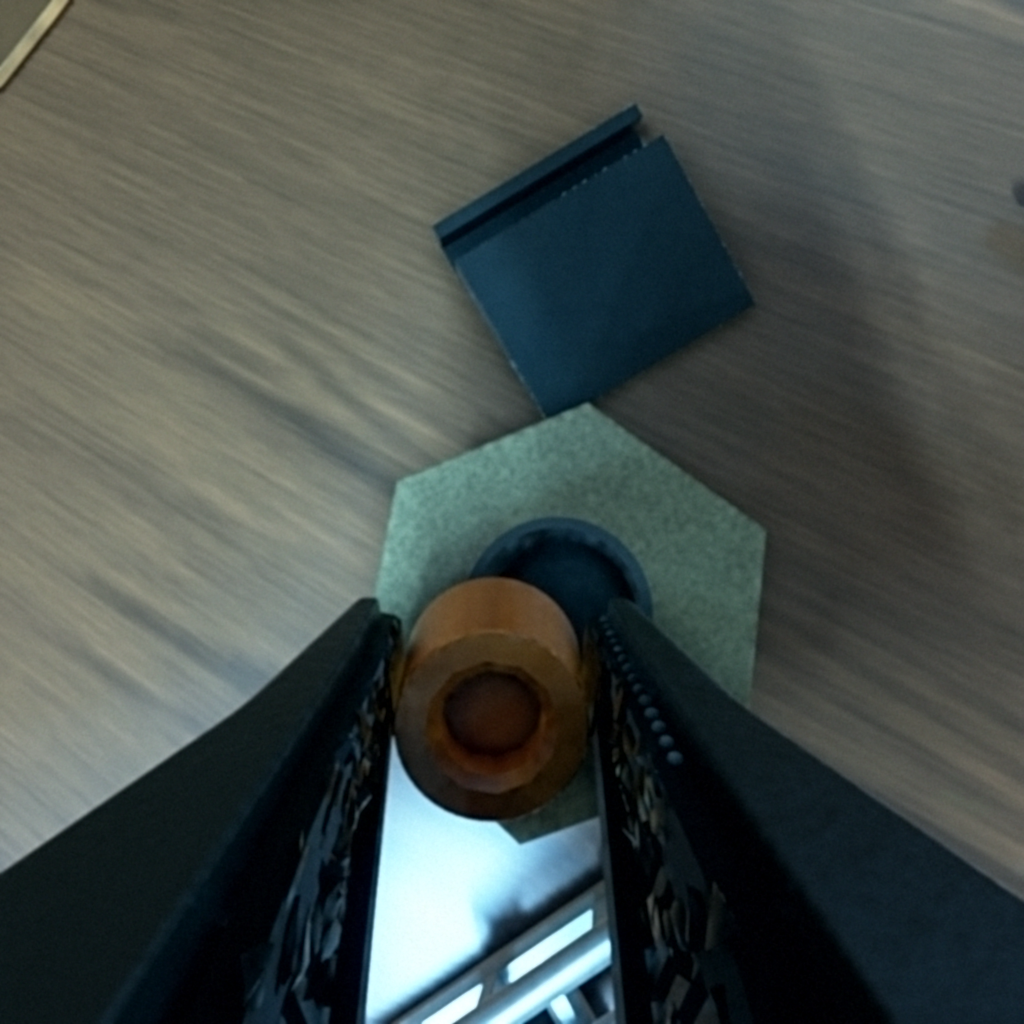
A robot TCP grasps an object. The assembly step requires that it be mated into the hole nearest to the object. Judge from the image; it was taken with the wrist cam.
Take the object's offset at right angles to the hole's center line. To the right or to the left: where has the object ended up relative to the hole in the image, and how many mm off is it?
To the left, 10 mm
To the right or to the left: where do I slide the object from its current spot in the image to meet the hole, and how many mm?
To the right, 10 mm
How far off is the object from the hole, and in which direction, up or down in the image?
9 mm down
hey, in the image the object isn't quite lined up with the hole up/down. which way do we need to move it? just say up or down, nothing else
up
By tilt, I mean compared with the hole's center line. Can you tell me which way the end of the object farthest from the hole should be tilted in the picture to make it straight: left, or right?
Left
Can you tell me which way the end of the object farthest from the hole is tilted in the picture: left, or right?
Right
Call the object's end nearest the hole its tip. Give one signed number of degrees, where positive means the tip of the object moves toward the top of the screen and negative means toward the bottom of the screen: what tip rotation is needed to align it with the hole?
-14.0
